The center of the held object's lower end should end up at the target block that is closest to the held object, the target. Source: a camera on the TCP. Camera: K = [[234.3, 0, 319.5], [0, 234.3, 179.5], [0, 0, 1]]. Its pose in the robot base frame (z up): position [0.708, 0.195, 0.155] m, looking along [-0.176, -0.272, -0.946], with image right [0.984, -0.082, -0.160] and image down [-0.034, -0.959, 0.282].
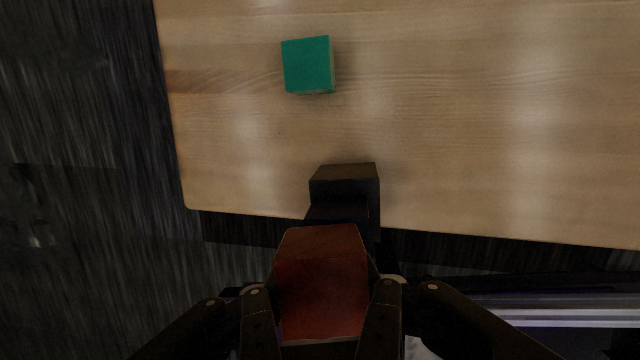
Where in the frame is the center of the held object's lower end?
(324,257)

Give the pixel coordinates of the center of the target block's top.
(337,247)

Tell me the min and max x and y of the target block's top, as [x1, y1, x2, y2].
[302, 218, 370, 276]

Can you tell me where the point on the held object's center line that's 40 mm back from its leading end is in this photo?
(324,290)

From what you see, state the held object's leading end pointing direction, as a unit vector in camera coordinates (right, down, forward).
[0.02, -0.15, 0.99]

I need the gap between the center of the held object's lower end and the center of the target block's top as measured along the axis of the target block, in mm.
9.1 mm

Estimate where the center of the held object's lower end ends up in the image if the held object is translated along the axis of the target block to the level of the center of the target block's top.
(325,250)

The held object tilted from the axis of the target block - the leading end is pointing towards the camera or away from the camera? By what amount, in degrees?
away, 9.2 degrees

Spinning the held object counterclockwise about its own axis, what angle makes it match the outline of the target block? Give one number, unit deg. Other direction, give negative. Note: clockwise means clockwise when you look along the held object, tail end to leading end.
-0.8

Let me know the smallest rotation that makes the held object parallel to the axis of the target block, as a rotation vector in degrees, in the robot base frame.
[7, -9, 0]

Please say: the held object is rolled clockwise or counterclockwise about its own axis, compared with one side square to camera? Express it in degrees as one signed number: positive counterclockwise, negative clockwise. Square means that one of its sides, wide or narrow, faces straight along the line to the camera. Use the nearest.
5.0

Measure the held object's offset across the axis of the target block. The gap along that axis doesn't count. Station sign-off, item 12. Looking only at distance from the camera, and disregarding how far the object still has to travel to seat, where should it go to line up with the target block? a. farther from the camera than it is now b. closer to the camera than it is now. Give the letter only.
b

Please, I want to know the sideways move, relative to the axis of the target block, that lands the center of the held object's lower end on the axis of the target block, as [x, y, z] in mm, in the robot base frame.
[9.1, 2.4, 0.0]

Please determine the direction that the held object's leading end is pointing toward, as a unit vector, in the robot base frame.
[-0.15, -0.13, -0.98]

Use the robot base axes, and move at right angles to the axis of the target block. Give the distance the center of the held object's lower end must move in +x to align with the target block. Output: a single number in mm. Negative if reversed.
9.1

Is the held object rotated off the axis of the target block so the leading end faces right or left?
left

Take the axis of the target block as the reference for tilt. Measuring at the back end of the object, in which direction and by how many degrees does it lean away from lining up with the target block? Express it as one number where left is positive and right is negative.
-6.6°

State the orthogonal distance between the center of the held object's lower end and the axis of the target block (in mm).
9.4 mm
